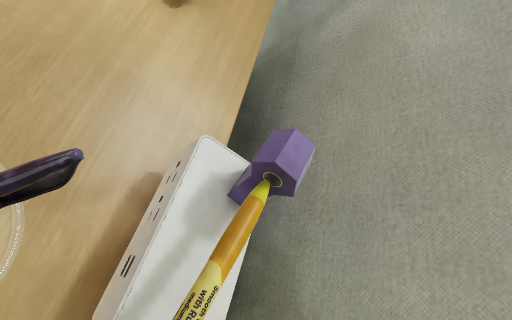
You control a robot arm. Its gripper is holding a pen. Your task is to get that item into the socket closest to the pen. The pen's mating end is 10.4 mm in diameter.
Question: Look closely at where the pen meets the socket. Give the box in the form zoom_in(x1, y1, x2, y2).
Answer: zoom_in(210, 140, 310, 240)
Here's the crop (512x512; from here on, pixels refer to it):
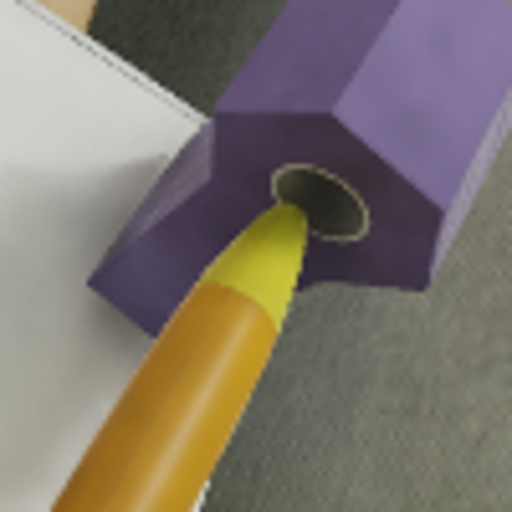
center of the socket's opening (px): [319, 203]
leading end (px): [291, 214]
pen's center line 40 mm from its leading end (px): [130, 499]
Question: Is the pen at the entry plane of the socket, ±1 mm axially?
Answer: yes
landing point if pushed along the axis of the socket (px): [294, 209]
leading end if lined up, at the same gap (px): [316, 209]
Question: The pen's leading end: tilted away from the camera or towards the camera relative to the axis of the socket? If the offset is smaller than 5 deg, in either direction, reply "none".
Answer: none
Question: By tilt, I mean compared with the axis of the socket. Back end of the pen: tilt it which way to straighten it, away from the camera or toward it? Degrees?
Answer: Away from the camera, 4°
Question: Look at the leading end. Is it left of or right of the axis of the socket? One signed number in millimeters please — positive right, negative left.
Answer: -2.2
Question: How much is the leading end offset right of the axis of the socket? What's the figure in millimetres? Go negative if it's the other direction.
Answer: -2.2
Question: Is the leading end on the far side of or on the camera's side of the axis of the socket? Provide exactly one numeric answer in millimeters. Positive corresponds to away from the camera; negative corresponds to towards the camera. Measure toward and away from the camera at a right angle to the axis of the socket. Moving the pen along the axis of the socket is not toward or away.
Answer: 3.8
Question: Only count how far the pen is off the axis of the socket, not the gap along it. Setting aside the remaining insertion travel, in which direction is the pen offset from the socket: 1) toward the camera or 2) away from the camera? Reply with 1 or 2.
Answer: 2
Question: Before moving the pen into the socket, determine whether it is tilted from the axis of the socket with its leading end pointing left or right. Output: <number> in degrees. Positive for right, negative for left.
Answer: -2
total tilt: 4 deg
